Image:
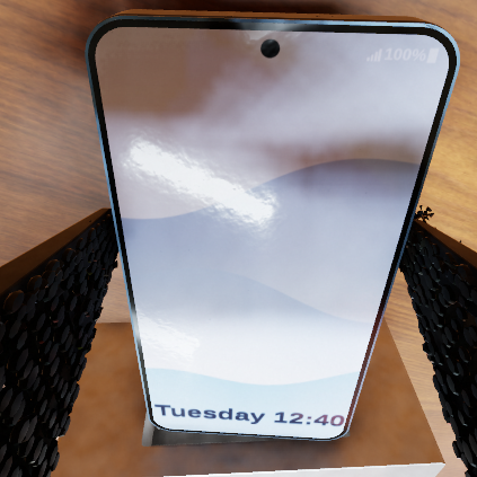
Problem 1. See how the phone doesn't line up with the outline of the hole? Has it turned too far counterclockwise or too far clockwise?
clockwise
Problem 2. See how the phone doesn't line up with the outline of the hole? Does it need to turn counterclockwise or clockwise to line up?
counterclockwise
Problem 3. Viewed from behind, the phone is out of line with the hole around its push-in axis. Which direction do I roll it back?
Counterclockwise
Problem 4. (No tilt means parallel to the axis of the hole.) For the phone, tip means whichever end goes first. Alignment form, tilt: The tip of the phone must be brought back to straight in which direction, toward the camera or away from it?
The tip must be brought back 4° away from the camera.
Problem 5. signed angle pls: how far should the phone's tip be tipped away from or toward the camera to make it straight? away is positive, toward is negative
+4°
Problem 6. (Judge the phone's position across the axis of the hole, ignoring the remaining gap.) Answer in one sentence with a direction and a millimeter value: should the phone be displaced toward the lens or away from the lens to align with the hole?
It should be displaced 1.6 mm away from the lens.
